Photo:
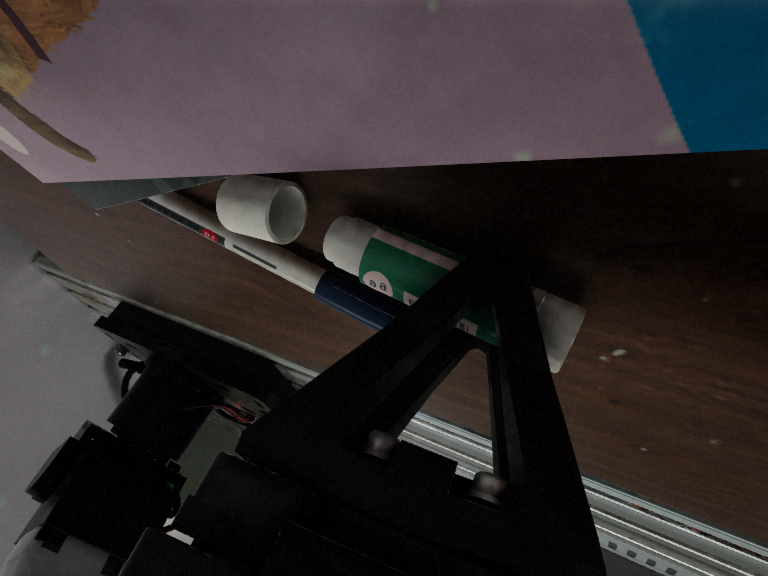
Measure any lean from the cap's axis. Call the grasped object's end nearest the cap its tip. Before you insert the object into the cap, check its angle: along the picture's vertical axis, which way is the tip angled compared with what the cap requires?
Up
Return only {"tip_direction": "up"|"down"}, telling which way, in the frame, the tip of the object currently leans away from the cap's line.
{"tip_direction": "up"}
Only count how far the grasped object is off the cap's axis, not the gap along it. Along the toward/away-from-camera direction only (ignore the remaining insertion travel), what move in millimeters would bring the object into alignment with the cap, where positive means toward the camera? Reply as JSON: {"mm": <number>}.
{"mm": 8.5}
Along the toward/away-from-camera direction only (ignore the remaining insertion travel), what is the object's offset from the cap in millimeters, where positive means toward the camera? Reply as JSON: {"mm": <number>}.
{"mm": -8.5}
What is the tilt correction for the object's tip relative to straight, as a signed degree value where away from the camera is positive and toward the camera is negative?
+9°
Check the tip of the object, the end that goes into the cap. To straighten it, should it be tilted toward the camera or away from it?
Away from it
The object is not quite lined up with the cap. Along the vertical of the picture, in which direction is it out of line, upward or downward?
Downward
